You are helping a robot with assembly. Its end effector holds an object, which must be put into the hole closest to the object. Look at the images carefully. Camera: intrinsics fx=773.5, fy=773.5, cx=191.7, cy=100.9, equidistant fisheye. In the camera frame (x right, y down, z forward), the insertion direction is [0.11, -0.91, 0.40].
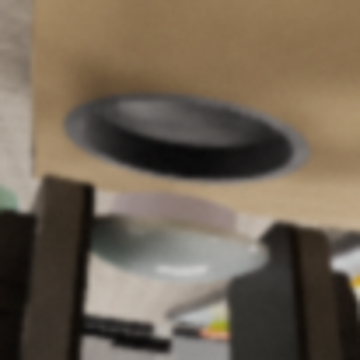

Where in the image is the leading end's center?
[174, 209]

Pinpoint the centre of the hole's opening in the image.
[185, 145]

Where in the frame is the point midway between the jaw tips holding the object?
[168, 270]

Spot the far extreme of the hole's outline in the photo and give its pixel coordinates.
[181, 177]

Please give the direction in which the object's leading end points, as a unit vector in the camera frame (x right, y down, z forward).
[0.12, -0.92, 0.37]

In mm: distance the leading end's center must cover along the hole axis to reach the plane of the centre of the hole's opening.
11.8 mm

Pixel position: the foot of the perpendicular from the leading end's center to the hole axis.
[177, 216]

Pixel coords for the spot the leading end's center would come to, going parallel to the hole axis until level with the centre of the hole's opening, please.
[183, 136]

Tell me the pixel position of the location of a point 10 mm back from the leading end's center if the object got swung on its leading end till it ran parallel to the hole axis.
[165, 275]

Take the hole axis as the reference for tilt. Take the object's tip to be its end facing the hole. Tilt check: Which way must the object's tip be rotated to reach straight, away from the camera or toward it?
The tip must be rotated 2° away from the camera.

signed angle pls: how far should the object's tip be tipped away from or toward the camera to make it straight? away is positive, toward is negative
+2°

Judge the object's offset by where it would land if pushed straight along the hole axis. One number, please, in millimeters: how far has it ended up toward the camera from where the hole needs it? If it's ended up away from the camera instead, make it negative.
+3.8 mm

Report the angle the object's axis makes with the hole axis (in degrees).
2
